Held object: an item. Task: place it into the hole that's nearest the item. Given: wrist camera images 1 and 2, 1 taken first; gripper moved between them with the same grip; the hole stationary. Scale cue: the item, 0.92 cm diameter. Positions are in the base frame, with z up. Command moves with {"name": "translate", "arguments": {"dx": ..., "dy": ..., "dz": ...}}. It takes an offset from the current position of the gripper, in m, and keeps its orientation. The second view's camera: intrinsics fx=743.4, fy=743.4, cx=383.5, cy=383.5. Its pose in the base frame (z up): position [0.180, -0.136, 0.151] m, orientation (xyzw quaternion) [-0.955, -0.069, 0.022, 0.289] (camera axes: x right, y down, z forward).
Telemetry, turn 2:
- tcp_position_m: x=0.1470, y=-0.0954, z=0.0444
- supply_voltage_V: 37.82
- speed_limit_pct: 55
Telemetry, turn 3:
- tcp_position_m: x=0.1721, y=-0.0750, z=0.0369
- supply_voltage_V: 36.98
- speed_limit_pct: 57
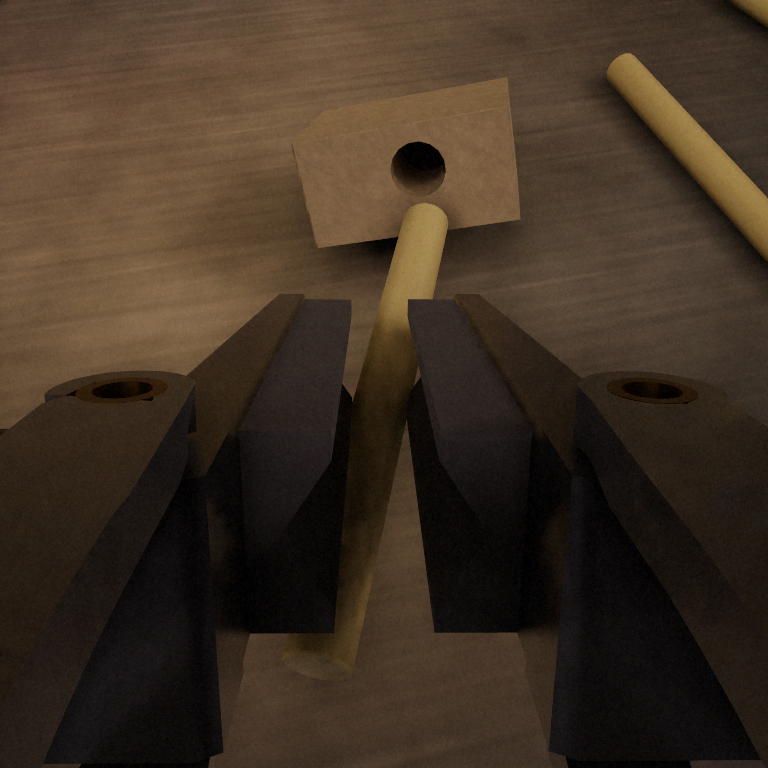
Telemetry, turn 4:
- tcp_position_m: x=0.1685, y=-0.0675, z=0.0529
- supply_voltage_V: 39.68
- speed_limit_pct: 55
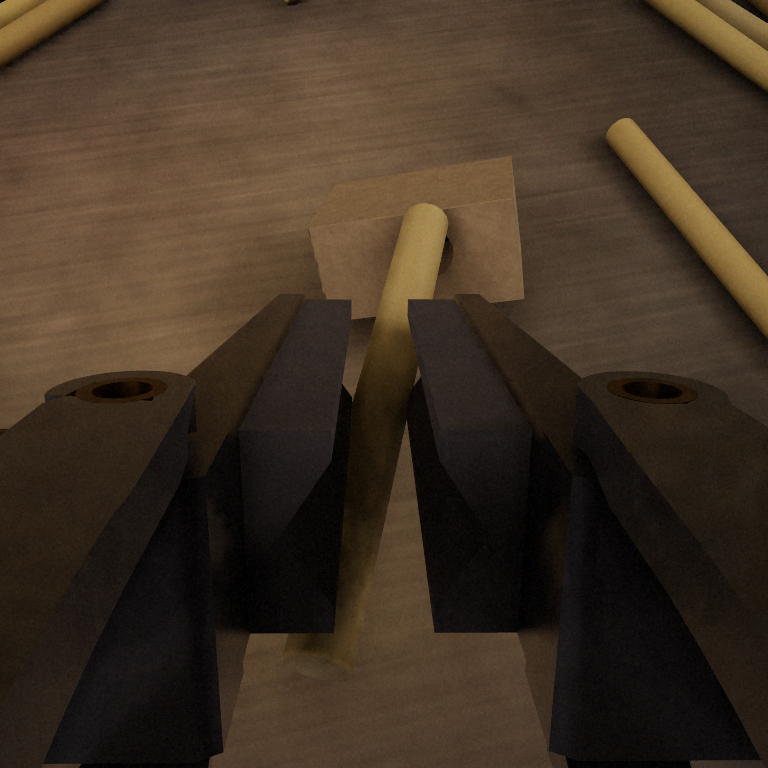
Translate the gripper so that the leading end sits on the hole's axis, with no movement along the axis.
{"name": "translate", "arguments": {"dx": 0.0008, "dy": -0.0034, "dz": -0.0074}}

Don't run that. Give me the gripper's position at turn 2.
x=0.1470, y=-0.0954, z=0.0444

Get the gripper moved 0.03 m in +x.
{"name": "translate", "arguments": {"dx": 0.0300, "dy": 0.0000, "dz": 0.0000}}
